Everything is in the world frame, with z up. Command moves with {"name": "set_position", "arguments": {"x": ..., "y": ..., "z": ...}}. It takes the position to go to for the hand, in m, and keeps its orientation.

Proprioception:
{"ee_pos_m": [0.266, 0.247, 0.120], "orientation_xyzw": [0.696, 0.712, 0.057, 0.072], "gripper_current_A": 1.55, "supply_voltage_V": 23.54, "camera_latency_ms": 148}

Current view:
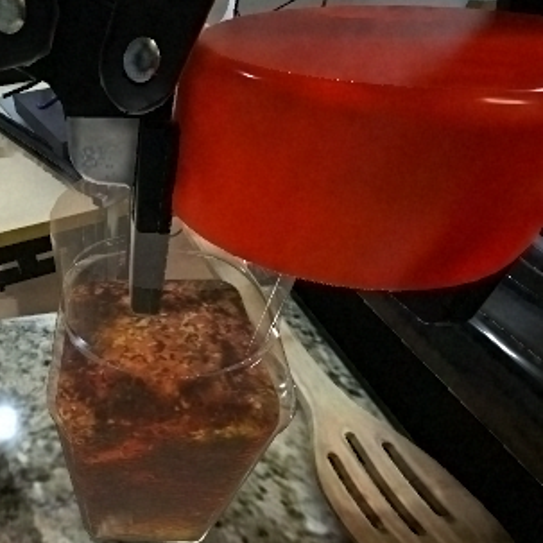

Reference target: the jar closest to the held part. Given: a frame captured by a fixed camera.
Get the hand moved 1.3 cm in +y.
{"name": "set_position", "arguments": {"x": 0.266, "y": 0.260, "z": 0.120}}

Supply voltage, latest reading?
23.54 V

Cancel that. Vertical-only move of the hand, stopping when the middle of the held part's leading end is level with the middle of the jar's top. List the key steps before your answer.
Now at [0.266, 0.247, 0.120]
Move by [0.000, 0.000, -0.003]
x: 0.266 + 0.000 = 0.266
y: 0.247 + 0.000 = 0.247
z: 0.120 - 0.003 = 0.117
=> {"name": "set_position", "arguments": {"x": 0.266, "y": 0.247, "z": 0.117}}
